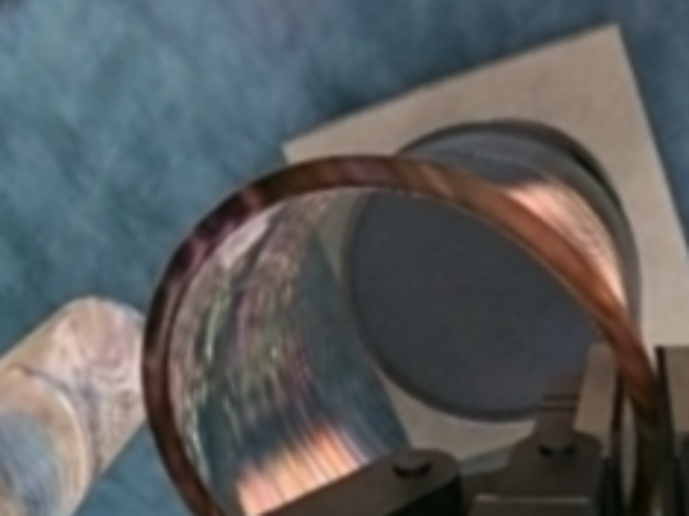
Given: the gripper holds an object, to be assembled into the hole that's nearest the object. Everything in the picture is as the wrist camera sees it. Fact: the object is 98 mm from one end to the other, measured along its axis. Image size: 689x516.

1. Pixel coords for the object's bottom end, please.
(489, 277)
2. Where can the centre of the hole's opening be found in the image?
(505, 244)
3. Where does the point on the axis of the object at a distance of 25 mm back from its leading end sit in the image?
(468, 305)
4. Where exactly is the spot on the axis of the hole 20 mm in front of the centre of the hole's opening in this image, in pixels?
(502, 262)
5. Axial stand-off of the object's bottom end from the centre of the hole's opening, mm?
Hard to tell at this size: roughly 58 to 89 mm. A closer look would settle it.
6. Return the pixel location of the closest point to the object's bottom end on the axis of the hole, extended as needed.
(496, 307)
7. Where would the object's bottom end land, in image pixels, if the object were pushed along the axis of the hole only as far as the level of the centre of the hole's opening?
(500, 219)
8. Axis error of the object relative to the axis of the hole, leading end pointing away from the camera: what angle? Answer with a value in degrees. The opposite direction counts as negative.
+1
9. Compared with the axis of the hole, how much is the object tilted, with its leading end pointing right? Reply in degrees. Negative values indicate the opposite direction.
+8
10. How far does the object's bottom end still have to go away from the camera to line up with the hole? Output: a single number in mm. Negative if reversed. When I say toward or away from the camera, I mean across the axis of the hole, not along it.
+8.0
